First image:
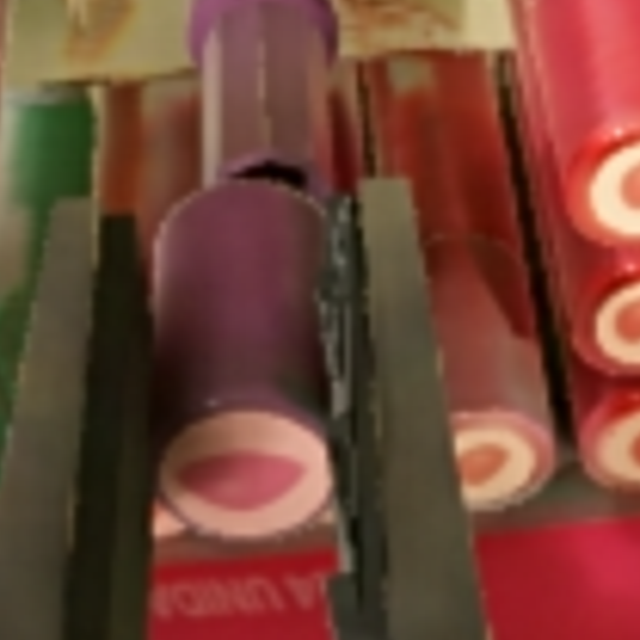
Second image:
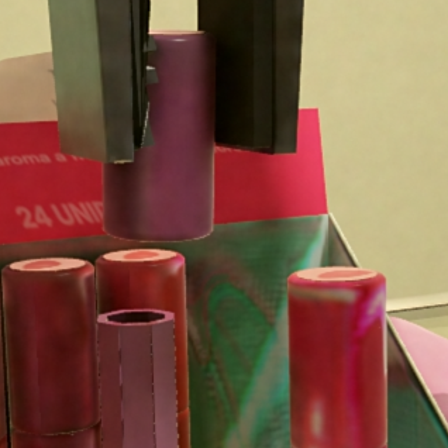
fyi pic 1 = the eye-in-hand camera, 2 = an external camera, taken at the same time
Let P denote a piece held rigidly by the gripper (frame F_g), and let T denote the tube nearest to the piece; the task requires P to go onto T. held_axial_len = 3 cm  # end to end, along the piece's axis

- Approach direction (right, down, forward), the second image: [0.02, 0.98, 0.19]
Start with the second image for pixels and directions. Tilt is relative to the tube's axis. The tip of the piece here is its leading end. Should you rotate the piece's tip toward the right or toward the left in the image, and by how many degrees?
Toward the right, 2°
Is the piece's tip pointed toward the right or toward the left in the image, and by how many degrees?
Toward the left, 2°
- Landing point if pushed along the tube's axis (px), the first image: (245, 155)
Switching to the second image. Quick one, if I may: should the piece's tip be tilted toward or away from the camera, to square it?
Toward
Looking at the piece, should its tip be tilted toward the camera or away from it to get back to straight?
toward
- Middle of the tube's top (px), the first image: (269, 199)
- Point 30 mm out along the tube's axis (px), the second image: (128, 127)
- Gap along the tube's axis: 14.2 mm
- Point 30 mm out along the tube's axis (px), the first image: (276, 416)
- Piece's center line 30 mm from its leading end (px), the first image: (246, 473)
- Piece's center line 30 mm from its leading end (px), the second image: (158, 32)
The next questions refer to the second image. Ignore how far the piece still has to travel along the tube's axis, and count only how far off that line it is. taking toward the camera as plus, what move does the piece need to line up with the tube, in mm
-4.7 mm
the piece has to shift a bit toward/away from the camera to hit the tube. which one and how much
away, 4.7 mm
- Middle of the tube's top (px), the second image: (135, 316)
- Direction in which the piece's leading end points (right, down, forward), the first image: [0.03, -0.48, 0.88]
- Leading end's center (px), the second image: (157, 231)
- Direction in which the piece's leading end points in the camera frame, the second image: [-0.02, 0.97, 0.25]
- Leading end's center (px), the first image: (247, 251)
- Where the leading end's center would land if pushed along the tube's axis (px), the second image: (160, 322)
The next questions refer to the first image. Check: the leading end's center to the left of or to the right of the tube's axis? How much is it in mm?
Left, 2.2 mm
